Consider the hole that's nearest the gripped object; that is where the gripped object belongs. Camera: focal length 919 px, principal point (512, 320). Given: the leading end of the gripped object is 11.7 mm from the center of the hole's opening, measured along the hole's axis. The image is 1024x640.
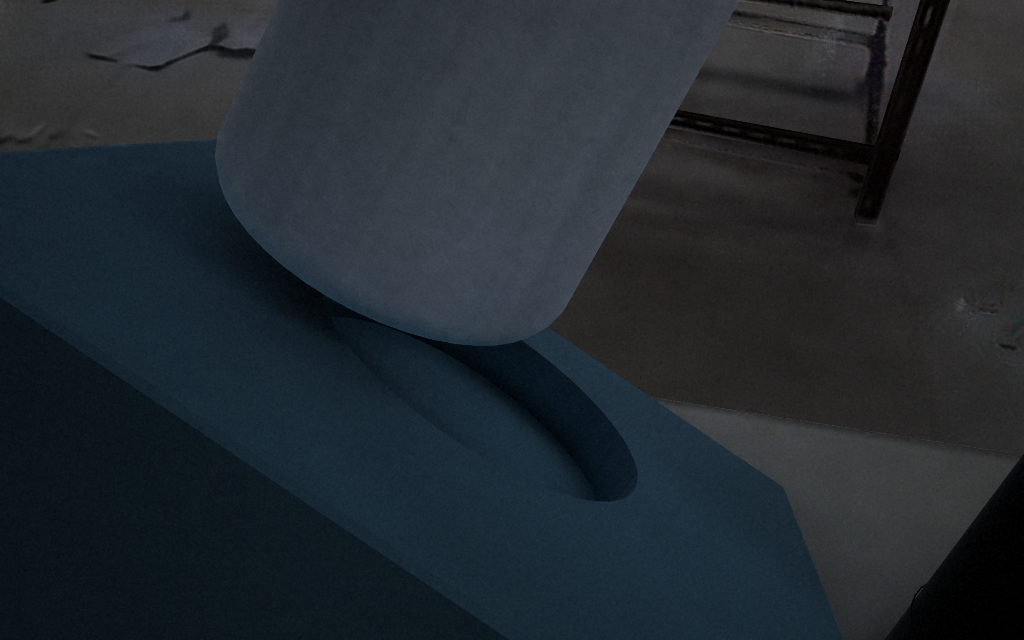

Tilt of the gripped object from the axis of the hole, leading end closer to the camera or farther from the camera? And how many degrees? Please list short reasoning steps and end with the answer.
If it were straight, the gripped object would be seen about 76° from end-on
It's seen about 62° from end-on
Its back end leans 76 - 62 = 14° closer to the camera, so its leading end points farther from the camera
So: 14° farther
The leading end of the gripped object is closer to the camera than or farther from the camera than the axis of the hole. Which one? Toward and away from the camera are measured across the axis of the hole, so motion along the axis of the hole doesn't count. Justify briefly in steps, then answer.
Leading end at (391, 231), hole at (486, 374)
Gap along the axis ≈ 11.7 mm
Pushed straight in, it lands at (352, 294)
Its miss has a component of 5.0 px closer to the camera
Scale that way ≈ 2.05 px/mm
Offset = 5.0 / 2.05 = 2.4 mm
So: closer
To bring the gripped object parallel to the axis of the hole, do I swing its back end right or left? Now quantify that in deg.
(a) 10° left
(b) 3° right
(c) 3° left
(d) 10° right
b
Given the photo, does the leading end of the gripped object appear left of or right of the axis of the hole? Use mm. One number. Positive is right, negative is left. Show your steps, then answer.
Leading end at (391, 231), hole at (486, 374)
Gap along the axis ≈ 11.7 mm
Pushed straight in, it lands at (352, 294)
Its miss has a component of 155.7 px left
Scale that way ≈ 6.44 px/mm
Offset = 155.7 / 6.44 = 24.2 mm
So: -24.2
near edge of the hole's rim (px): (462, 444)
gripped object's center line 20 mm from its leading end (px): (449, 118)
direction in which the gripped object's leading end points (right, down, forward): [-0.47, 0.74, 0.48]
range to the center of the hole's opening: 14.5 cm
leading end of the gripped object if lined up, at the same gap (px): (526, 315)
